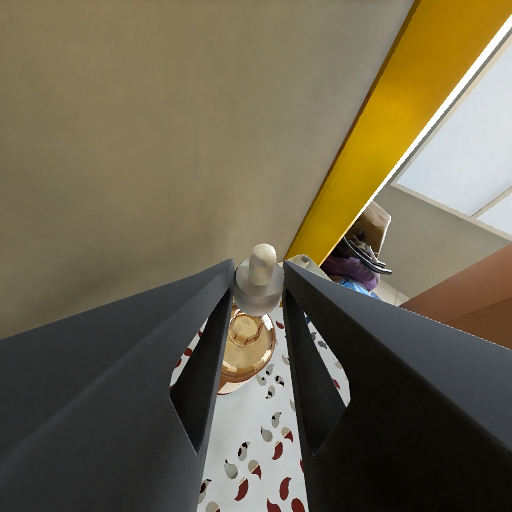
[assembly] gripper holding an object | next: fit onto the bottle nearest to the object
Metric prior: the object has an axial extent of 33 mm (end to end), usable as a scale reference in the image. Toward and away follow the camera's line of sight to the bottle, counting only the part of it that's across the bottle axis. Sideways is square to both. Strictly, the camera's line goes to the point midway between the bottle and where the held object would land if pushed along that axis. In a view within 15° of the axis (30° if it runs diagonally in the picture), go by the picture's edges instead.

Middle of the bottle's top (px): [248, 321]
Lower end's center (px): [256, 293]
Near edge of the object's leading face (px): [247, 314]
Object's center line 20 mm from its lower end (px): [257, 271]
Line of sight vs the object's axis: 27.4°
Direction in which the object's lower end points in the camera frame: [-0.02, 0.64, 0.77]
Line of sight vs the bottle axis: 23.3°
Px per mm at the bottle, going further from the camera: 1.6
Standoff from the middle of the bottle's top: 0.0224 m
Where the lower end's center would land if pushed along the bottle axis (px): [249, 311]
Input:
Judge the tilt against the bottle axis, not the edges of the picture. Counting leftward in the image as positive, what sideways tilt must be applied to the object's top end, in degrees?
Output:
-9.4°
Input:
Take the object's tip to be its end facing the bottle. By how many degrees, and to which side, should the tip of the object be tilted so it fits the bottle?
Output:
9.4° to the left
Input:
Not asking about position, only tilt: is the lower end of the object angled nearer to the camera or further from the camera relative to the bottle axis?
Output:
Further
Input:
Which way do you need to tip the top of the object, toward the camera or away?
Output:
away
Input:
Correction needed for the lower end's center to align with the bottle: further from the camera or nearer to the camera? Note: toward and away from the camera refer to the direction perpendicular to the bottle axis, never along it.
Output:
Nearer
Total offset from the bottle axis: 0.0065 m
